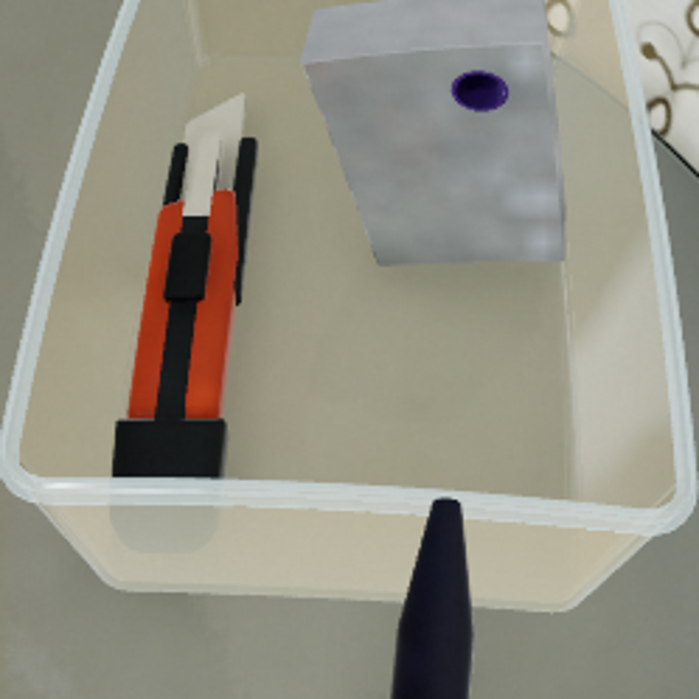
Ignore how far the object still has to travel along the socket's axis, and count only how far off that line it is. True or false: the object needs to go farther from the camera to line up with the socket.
True
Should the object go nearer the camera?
No
